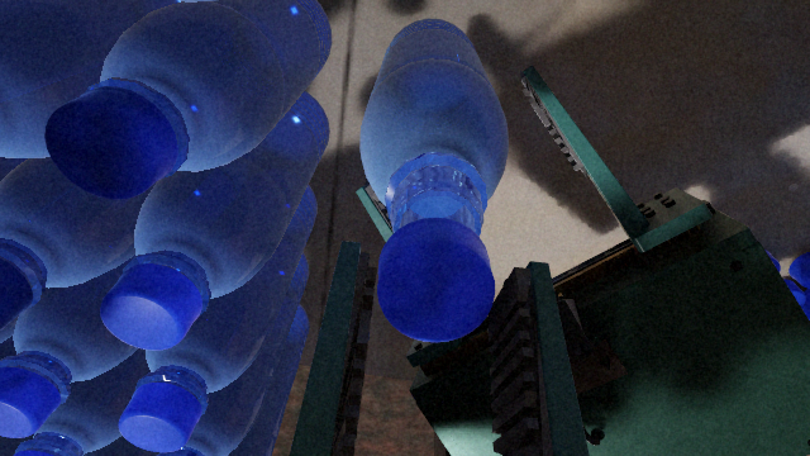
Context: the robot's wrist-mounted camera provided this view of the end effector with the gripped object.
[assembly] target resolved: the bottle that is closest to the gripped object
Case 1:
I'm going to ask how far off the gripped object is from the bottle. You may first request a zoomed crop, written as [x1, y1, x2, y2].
[340, 150, 520, 330]
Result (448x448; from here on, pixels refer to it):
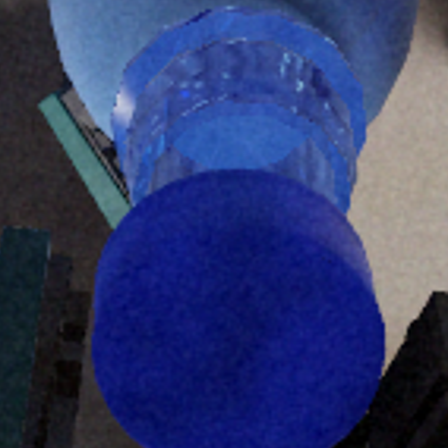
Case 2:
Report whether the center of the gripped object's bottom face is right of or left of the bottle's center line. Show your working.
Leading end at (232, 293), bottle at (241, 196)
Gap along the axis ≈ 11.0 mm
Pushed straight on, it lands at (231, 235)
Its miss has a component of 11.7 px left
Scale that way ≈ 8.91 px/mm
Offset = 11.7 / 8.91 = 1.3 mm
Answer: Left
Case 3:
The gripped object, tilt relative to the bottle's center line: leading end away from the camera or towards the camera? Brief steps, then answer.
Leading end at (232, 293)
10 mm back along its center line: (237, 344)
If it were straight, that would be at (234, 355)
The difference has a component of 9.9 px towards the camera
At about 7.85 px/mm, that's 9.9 / 7.85 = 1.3 mm
Its rear end leans asin(1.3 / 10) = 7° that way, so its leading end points away from the camera
Answer: Away
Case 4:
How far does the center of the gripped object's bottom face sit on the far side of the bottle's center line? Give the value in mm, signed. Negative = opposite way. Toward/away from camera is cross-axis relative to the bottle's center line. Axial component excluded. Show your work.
Leading end at (232, 293), bottle at (241, 196)
Gap along the axis ≈ 11.0 mm
Pushed straight on, it lands at (231, 235)
Its miss has a component of 38.6 px away from the camera
Scale that way ≈ 7.38 px/mm
Offset = 38.6 / 7.38 = 5.2 mm
Answer: 5.2
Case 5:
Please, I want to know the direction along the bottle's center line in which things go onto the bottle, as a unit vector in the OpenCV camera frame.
[0.04, -0.53, 0.85]
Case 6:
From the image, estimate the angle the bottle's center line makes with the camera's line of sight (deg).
32°
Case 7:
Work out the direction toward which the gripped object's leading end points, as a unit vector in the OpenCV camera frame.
[0.01, -0.42, 0.91]
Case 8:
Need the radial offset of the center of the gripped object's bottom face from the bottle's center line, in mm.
5.4 mm
